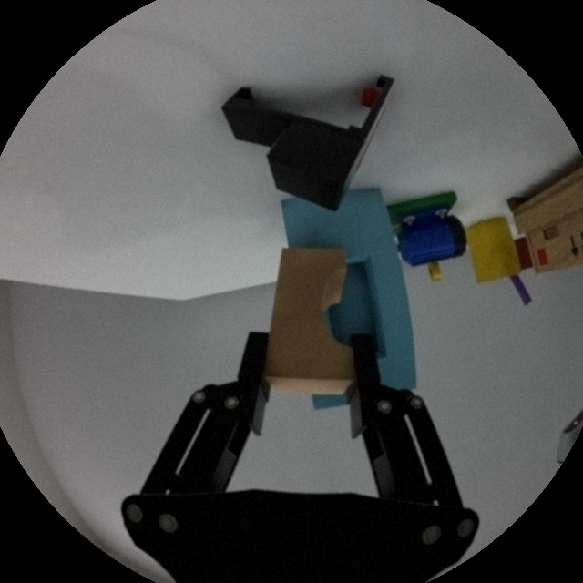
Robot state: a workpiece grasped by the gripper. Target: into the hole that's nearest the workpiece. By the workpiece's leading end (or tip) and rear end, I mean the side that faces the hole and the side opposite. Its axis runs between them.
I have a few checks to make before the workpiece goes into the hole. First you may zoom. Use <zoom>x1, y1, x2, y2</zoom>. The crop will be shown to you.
<zoom>160, 210, 430, 480</zoom>
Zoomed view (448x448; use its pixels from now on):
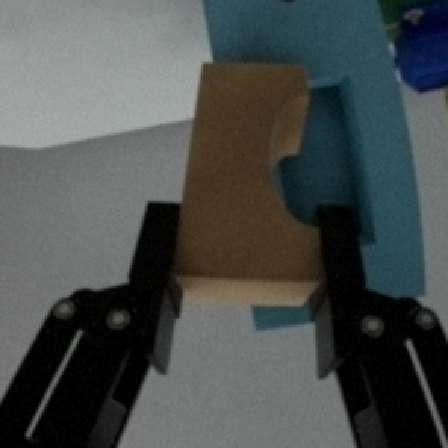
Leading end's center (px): (249, 204)
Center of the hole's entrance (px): (323, 166)
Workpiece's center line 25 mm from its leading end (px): (251, 159)

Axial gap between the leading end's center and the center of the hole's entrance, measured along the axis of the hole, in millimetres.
Unclear when looking along the axis: probably 6 to 19 mm. A side view would settle it.
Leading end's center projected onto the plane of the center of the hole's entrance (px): (250, 199)

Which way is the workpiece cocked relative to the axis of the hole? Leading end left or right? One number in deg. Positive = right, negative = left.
-2

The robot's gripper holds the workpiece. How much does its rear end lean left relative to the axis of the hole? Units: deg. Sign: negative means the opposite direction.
-2

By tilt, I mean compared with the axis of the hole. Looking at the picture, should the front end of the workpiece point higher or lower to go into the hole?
higher

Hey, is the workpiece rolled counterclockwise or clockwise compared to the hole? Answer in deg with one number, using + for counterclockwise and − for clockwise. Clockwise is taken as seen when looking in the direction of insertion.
-11

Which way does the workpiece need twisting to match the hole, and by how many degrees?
Counterclockwise, 11°

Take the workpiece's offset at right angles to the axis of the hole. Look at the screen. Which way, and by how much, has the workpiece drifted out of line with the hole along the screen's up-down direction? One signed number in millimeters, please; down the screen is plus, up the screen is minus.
+11 mm

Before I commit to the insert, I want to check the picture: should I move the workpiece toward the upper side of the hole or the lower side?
Move it toward the upper side in the picture.

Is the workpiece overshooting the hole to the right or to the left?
left

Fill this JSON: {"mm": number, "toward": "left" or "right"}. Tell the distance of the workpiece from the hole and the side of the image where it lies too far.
{"mm": 25, "toward": "left"}
